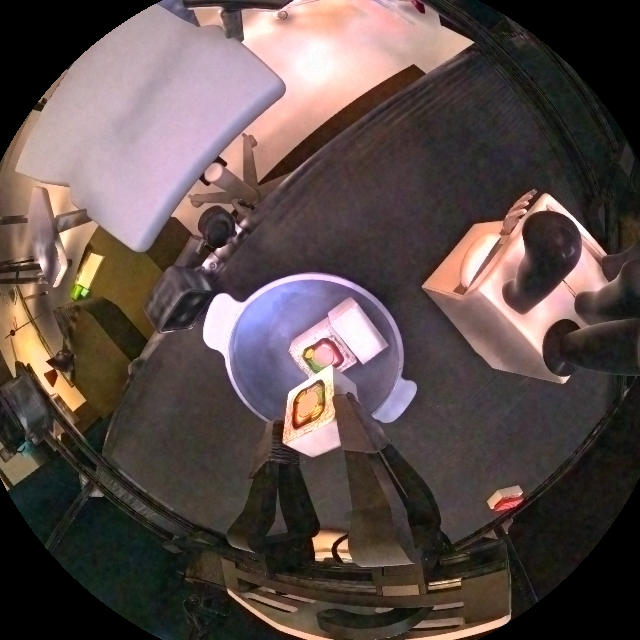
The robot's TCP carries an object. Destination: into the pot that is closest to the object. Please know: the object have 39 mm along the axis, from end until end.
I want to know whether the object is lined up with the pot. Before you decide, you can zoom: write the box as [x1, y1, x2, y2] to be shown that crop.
[170, 180, 490, 500]
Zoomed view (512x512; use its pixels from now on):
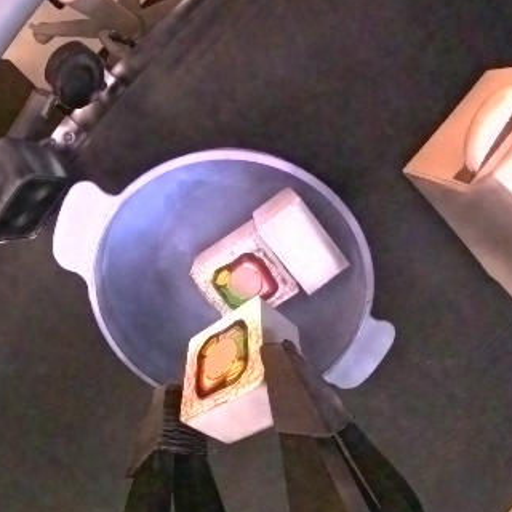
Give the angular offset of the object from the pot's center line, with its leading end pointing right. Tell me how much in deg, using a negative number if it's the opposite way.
-1
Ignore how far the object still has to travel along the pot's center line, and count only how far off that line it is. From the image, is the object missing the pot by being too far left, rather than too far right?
No
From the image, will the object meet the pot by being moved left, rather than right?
Yes
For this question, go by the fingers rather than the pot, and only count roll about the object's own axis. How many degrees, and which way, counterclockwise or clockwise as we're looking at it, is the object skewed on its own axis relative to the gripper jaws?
5 degrees counterclockwise
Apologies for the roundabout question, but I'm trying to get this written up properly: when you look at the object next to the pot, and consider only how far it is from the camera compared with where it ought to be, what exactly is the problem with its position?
It's too far from the camera
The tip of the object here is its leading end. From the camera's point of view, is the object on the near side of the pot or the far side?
The far side.
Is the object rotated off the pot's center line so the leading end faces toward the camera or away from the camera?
Toward
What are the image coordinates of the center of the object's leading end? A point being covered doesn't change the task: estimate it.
(242, 332)
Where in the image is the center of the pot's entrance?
(229, 301)
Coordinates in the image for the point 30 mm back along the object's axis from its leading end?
(242, 396)
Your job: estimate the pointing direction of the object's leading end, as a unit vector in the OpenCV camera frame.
[0.00, -0.52, 0.85]
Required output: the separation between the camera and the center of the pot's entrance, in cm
16.0 cm
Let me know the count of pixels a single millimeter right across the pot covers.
2.5
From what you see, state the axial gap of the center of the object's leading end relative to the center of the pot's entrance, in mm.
10 mm
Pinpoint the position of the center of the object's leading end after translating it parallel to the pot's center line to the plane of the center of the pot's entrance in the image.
(242, 318)
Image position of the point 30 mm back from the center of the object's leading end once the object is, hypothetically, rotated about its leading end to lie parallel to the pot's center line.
(241, 381)
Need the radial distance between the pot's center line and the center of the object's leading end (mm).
10 mm
